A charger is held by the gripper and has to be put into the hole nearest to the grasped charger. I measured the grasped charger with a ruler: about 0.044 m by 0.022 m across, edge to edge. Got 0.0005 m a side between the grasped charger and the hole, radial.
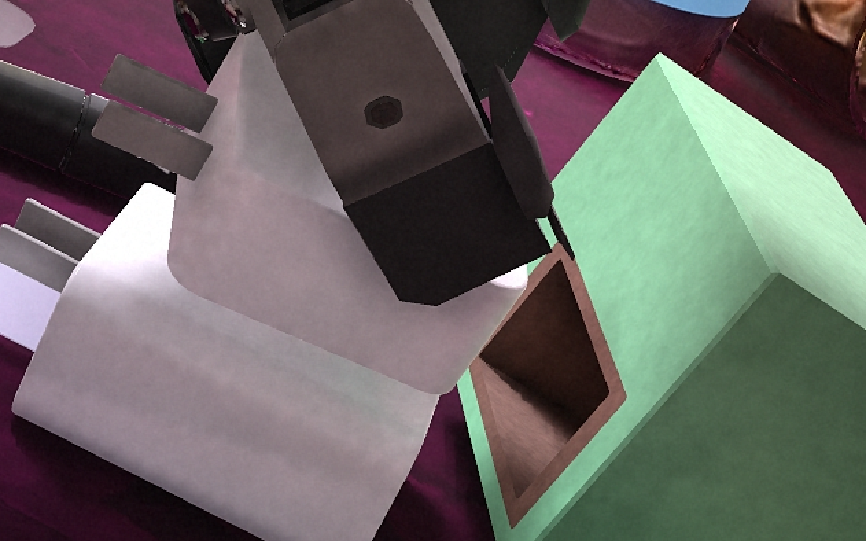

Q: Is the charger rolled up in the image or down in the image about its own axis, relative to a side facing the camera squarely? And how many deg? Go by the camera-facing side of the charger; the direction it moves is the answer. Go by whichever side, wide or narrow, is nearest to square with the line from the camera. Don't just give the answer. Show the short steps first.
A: Across its leading end, its midline runs from (450, 316) to (523, 212)
Square to the camera, that would run from (456, 331) to (516, 198)
So it's rolled about 31° down in the image
Answer: 31° down
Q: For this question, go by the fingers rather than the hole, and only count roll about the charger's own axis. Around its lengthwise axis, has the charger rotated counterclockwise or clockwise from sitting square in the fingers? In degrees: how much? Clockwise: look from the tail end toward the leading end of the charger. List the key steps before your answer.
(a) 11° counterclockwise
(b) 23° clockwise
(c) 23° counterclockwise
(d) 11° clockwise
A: Across its leading end, its midline runs from (450, 316) to (523, 212)
Square in the fingers, that would run from (451, 323) to (522, 205)
So it's rolled about 11° clockwise
Answer: d
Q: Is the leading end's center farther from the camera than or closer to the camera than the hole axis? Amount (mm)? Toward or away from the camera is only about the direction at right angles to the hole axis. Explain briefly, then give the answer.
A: Leading end at (486, 265), hole at (539, 373)
Gap along the axis ≈ 23.9 mm
Pushed straight in, it lands at (607, 341)
Its miss has a component of 40.1 px closer to the camera
Scale that way ≈ 2.74 px/mm
Offset = 40.1 / 2.74 = 14.6 mm
Answer: 14.6 mm closer
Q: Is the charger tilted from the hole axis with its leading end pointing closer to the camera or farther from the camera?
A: Closer
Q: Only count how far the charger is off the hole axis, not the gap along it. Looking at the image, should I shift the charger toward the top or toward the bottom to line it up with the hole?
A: Shift it toward the bottom of the image.
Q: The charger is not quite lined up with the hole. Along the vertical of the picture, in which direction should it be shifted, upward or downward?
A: Downward
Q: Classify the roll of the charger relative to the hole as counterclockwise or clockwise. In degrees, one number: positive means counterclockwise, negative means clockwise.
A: -10
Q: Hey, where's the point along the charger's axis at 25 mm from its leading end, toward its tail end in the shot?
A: (340, 199)
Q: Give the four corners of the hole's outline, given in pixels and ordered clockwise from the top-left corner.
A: (560, 257), (610, 393), (516, 500), (477, 356)
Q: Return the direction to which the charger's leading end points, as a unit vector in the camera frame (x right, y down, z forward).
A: [0.88, 0.38, 0.28]
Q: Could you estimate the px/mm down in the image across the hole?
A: 6.2
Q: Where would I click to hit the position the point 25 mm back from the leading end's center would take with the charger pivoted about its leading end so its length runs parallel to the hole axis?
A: (353, 181)
